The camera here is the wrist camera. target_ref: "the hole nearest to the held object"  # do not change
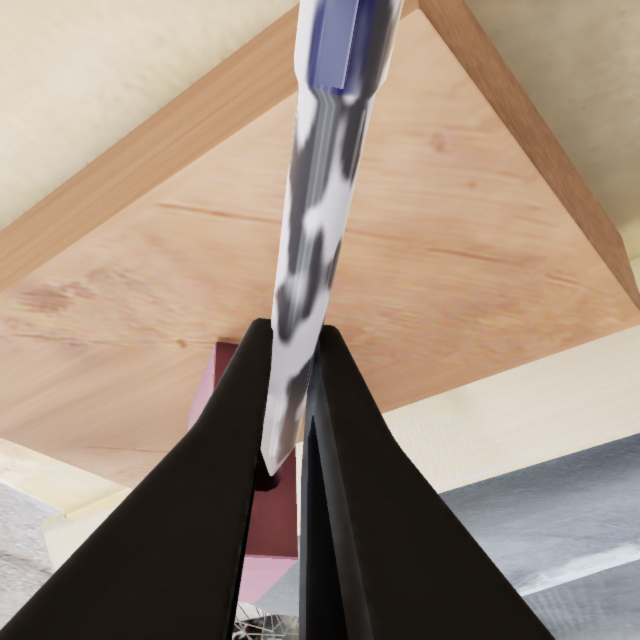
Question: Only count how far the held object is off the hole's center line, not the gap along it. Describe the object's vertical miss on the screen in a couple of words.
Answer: Too far down
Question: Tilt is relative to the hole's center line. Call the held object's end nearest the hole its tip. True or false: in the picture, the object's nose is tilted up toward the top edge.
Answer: False
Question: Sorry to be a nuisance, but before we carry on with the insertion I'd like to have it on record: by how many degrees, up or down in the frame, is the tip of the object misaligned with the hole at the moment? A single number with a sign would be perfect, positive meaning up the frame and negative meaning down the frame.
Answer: -3.5°
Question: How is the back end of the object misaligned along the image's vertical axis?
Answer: Tilted up
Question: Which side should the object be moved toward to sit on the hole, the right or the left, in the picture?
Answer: right
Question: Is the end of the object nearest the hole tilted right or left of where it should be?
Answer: right
